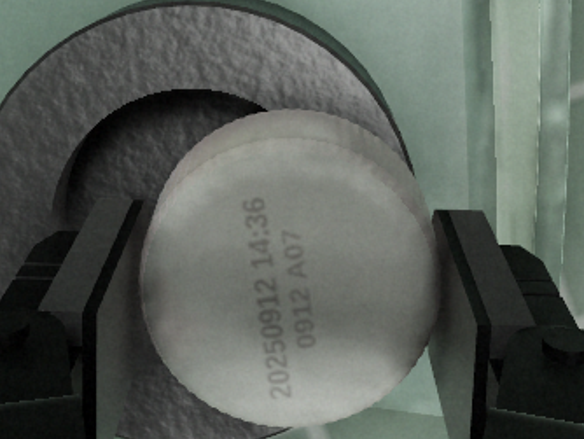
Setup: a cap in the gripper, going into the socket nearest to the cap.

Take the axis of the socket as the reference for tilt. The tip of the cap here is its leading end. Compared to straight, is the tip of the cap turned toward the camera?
Yes
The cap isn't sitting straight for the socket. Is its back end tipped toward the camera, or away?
Away
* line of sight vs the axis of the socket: 18°
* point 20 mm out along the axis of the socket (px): (175, 275)
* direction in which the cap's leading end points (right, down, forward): [0.01, -0.15, 0.99]
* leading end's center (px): (292, 243)
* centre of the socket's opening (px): (192, 229)
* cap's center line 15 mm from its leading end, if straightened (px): (290, 279)
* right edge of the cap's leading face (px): (429, 270)
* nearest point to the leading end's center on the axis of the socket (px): (189, 235)
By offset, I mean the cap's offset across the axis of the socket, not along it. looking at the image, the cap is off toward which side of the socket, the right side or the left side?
the right side
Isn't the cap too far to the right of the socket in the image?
Yes
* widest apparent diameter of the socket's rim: 284 px
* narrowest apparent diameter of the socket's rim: 277 px
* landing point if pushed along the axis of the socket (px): (292, 237)
